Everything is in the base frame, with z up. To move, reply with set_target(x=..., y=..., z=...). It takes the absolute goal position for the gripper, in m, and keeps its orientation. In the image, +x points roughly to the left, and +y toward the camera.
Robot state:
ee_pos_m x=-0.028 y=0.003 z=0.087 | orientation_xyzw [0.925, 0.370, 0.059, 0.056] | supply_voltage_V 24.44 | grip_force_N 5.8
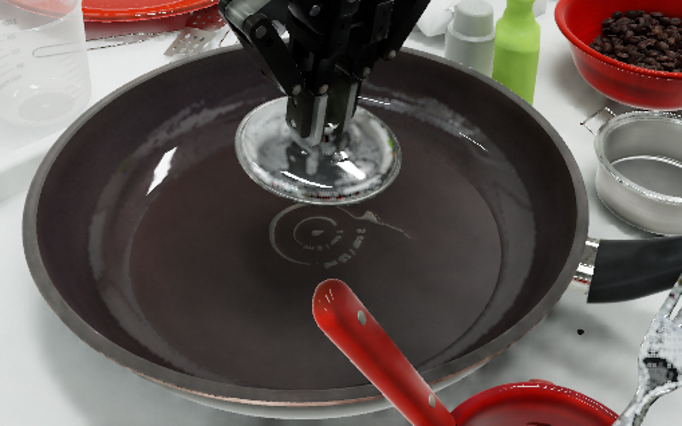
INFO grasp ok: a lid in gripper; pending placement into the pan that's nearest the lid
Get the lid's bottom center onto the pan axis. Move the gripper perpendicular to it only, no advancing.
set_target(x=-0.028, y=0.008, z=0.087)
